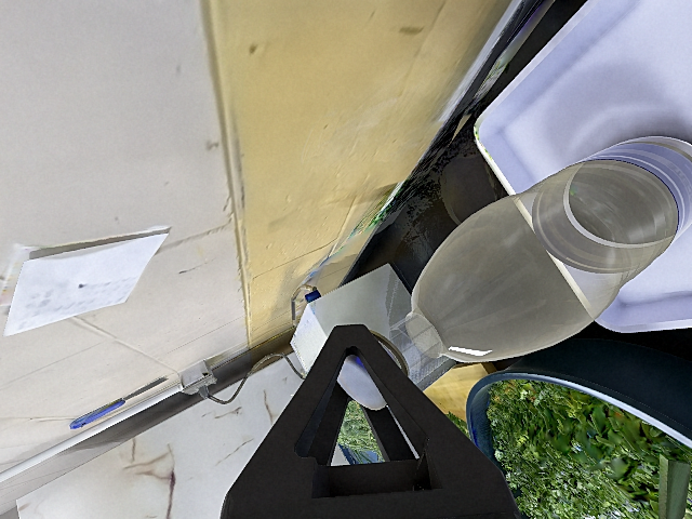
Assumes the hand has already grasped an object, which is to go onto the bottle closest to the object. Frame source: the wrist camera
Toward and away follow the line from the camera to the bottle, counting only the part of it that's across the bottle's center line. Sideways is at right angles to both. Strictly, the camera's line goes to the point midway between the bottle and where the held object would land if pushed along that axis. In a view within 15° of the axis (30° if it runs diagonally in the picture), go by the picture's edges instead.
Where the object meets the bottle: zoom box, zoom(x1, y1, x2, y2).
zoom(330, 260, 480, 410)
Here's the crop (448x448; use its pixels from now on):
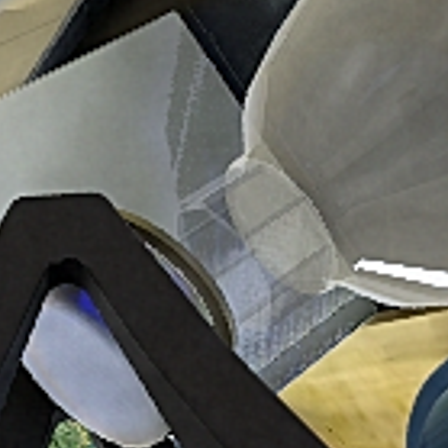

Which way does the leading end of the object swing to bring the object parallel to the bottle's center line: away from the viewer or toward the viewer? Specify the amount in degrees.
9.1° toward

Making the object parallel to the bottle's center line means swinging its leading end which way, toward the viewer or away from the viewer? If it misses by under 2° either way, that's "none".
Toward

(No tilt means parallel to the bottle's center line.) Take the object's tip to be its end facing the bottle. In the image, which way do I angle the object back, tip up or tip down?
Tip down

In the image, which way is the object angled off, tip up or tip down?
Tip up

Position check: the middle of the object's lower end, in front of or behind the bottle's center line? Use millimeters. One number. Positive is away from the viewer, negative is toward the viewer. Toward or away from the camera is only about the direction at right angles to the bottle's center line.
-6.6
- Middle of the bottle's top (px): x=219, y=265
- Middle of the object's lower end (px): x=146, y=289
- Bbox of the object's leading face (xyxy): [65, 205, 237, 370]
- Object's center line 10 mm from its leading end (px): x=109, y=334
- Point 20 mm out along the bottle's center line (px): x=129, y=327
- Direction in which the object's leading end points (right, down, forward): [0.62, -0.47, 0.62]
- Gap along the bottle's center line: 16.7 mm
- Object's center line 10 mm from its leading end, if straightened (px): x=96, y=322
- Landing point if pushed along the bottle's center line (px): x=222, y=238
